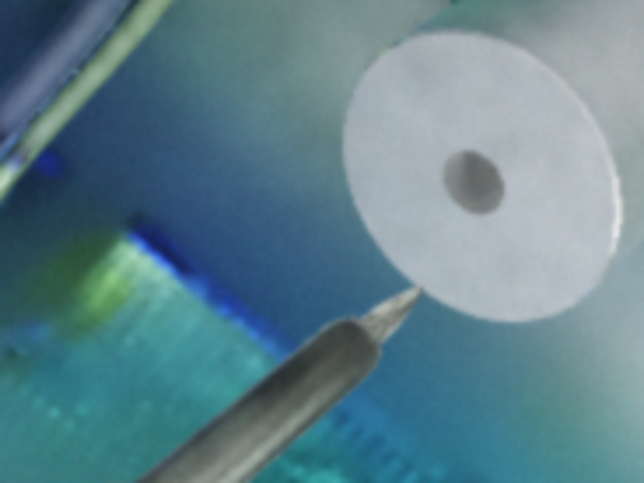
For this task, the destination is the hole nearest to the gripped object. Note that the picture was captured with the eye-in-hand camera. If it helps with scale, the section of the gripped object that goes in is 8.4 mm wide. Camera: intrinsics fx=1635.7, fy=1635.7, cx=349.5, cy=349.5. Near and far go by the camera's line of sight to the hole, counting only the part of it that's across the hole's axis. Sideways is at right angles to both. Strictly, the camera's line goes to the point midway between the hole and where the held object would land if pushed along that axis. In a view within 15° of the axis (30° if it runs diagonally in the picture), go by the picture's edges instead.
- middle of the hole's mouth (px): (473, 183)
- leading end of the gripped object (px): (420, 288)
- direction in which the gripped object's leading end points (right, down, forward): [0.57, -0.48, 0.67]
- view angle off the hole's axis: 39°
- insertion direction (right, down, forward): [0.55, -0.47, 0.69]
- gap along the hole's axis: 20.3 mm
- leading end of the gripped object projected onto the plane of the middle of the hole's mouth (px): (493, 225)
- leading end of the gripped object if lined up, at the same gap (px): (398, 243)
